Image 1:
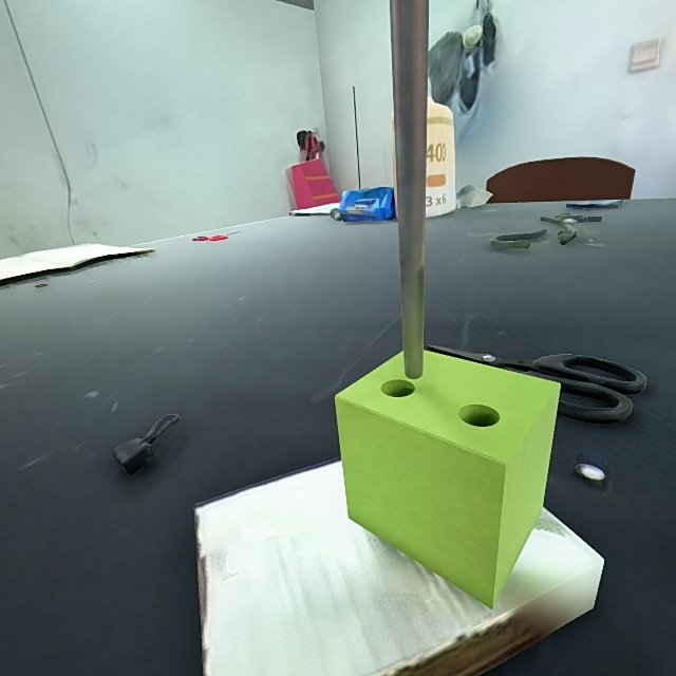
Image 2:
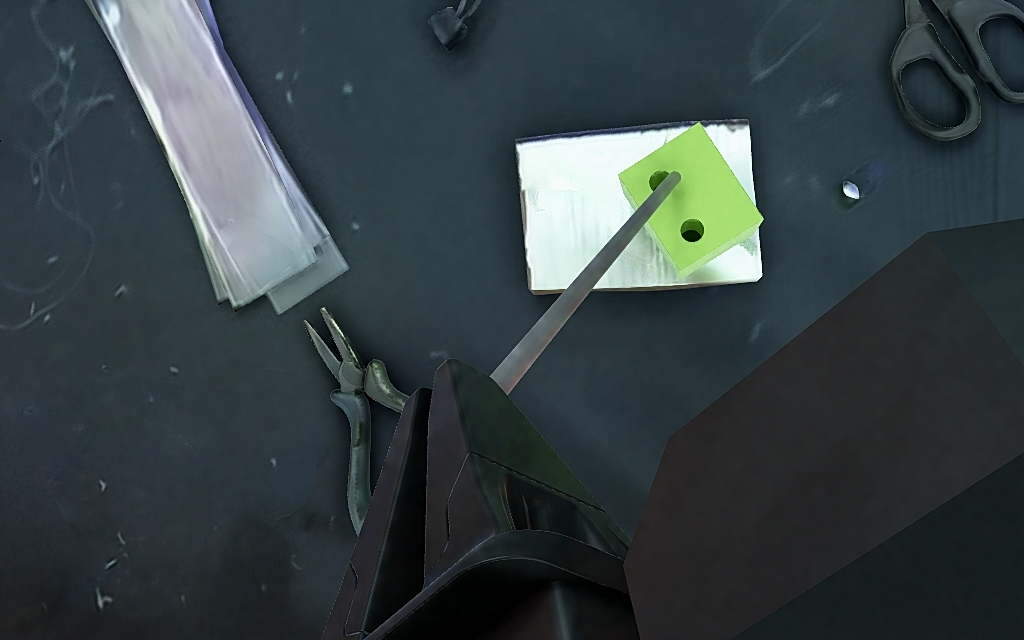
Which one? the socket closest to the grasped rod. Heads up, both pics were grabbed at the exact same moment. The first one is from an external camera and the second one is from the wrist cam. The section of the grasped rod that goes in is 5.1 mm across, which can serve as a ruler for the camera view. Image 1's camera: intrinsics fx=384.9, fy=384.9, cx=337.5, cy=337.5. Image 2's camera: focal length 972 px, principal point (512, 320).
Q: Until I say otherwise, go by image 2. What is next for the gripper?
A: Swing the grasped rod's top 10° right and 22° up in the image, pivoting on its bottom. Move the grasped rod 5.2 mm left. Then guide it straight in.
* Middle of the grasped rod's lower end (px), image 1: (413, 372)
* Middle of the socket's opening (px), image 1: (397, 388)
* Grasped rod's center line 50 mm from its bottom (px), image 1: (412, 197)
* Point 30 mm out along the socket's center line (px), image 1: (393, 278)
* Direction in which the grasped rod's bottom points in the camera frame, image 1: [0.15, 0.68, 0.72]
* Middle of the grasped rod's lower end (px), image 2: (674, 177)
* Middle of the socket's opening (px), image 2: (661, 182)
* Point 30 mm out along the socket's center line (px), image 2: (660, 166)
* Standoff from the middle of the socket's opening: 3.0 mm
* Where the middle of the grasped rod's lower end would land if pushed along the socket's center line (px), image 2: (674, 179)
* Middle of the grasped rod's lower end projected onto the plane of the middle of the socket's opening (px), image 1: (413, 382)

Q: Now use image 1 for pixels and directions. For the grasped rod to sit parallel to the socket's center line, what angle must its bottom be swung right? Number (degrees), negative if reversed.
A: 0

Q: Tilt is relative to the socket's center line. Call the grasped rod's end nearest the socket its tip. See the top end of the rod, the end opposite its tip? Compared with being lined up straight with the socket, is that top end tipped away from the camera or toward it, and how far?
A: Toward the camera, 24 degrees.

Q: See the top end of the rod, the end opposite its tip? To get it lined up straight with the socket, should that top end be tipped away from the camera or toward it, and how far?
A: Away from the camera, 24 degrees.
